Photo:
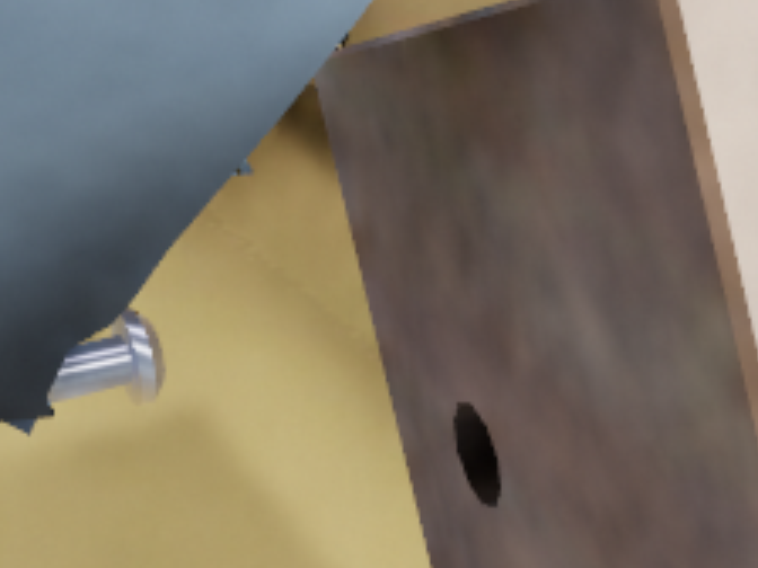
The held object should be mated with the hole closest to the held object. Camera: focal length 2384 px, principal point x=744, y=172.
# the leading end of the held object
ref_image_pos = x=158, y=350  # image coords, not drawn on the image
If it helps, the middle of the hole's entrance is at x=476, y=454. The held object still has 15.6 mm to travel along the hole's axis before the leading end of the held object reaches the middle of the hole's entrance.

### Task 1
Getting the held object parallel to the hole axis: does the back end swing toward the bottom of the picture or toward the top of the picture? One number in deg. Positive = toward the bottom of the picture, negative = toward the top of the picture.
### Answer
1

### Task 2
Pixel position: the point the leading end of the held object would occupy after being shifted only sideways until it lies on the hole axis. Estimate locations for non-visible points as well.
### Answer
x=213, y=535

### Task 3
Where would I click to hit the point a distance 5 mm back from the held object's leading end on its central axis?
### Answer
x=66, y=373

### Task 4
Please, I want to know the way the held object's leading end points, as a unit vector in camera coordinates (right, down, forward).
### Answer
[0.86, -0.21, 0.46]

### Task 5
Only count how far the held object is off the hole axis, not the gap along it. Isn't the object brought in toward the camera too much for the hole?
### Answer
No

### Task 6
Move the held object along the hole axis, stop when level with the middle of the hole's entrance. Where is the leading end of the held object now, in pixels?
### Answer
x=422, y=279

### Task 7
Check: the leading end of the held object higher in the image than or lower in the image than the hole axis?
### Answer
higher

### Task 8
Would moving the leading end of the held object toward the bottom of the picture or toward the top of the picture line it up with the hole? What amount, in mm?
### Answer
10.4 mm down
